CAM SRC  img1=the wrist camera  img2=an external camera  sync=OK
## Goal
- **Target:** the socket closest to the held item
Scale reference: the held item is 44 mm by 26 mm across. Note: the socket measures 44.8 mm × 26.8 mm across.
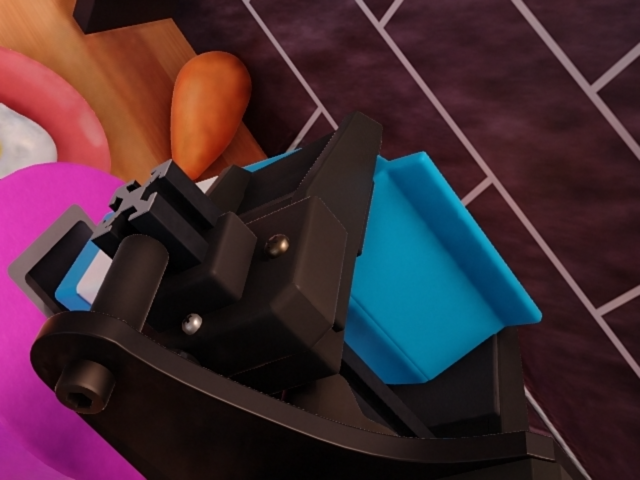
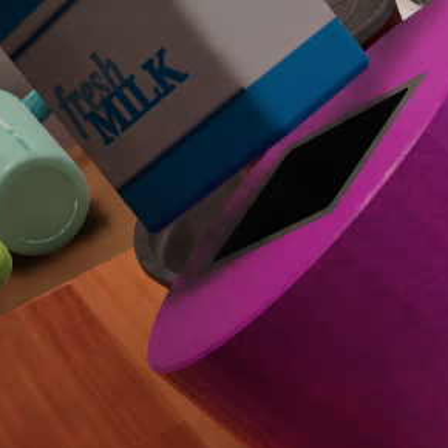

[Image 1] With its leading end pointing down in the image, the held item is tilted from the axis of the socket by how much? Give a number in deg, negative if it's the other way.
-9
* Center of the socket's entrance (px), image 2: [307, 177]
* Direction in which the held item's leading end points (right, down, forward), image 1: [-0.76, 0.17, 0.63]
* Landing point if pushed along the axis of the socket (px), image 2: [298, 185]
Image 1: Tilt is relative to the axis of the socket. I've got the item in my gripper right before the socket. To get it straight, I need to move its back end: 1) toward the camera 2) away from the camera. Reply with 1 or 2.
2
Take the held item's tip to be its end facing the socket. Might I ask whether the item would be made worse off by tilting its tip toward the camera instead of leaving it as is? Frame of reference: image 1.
No
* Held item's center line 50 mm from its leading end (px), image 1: [294, 280]
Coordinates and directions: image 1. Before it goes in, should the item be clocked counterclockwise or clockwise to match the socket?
clockwise
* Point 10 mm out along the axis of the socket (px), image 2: [263, 139]
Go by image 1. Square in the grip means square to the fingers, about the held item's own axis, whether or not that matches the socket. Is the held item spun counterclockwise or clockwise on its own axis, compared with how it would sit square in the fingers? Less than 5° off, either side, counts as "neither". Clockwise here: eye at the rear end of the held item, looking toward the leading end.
neither
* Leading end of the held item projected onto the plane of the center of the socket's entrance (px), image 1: [121, 319]
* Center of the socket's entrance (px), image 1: [113, 315]
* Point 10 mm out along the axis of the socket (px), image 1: [141, 302]
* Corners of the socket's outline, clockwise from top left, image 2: [288, 151], [411, 85], [328, 207], [210, 263]
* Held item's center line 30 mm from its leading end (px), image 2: [149, 12]
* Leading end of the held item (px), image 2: [261, 153]
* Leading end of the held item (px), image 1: [144, 308]
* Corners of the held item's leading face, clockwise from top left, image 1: [105, 211], [222, 317], [182, 401], [49, 296]
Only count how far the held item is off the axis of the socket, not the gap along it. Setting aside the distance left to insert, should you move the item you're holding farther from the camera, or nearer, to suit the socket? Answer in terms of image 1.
Nearer
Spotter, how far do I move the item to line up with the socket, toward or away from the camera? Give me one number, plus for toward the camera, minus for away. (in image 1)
+1.8 mm
